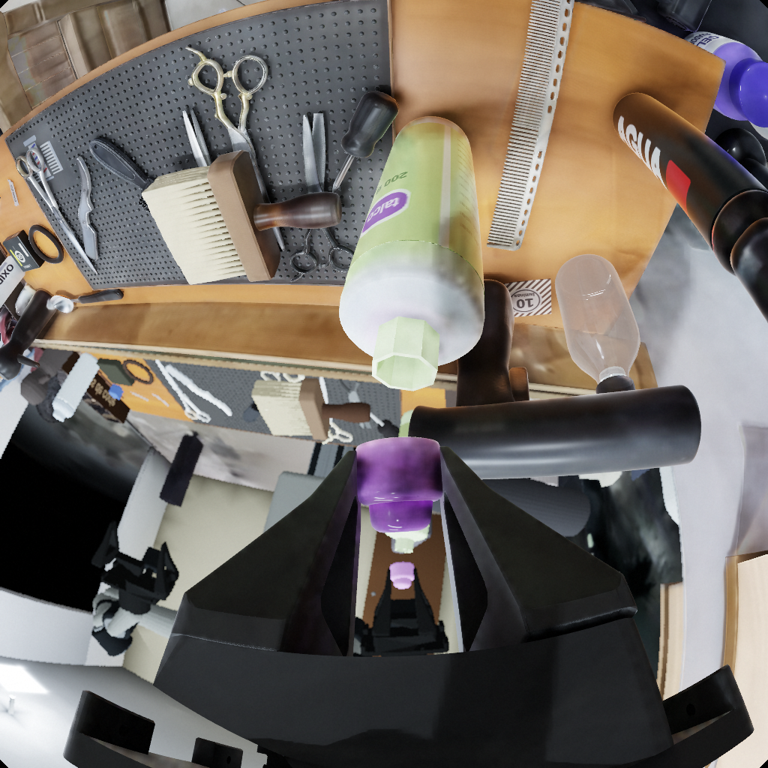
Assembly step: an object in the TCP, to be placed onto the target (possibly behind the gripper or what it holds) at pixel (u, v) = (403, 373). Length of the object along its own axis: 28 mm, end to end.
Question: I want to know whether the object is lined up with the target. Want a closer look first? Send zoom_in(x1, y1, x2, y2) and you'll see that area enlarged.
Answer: zoom_in(260, 280, 560, 580)
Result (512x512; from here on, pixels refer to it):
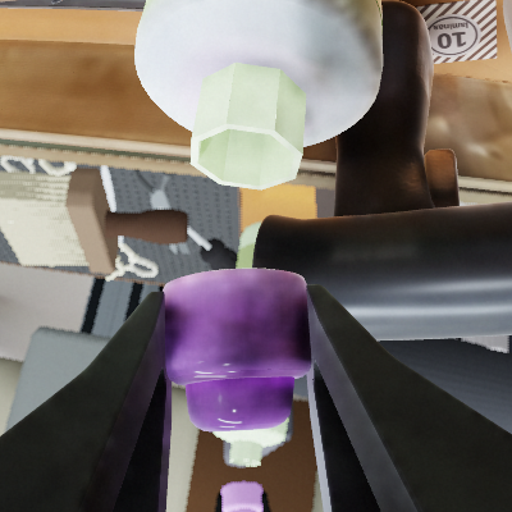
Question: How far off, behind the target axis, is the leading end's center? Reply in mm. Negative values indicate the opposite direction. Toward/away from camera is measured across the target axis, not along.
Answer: 12
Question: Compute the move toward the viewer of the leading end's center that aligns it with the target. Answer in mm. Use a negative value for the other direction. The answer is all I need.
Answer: 12
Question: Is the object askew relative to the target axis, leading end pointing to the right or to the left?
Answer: left
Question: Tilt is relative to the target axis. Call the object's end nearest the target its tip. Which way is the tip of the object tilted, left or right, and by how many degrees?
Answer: Left, 11.1 degrees
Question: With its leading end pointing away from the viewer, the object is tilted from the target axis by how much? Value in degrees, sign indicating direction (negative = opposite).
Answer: -9.6
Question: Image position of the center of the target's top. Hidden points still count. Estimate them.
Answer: [244, 159]
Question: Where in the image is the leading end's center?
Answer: [234, 284]
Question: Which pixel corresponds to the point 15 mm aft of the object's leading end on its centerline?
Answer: [238, 362]
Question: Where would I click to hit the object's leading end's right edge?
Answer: [305, 280]
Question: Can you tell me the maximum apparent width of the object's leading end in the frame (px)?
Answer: 144
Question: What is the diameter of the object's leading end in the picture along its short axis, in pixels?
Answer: 32
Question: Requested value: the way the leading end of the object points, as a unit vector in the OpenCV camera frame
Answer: [-0.05, -0.92, 0.38]
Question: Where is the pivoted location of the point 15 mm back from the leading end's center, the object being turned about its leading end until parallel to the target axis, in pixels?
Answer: [223, 359]
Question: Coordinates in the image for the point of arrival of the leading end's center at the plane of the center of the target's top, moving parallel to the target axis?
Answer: [246, 192]
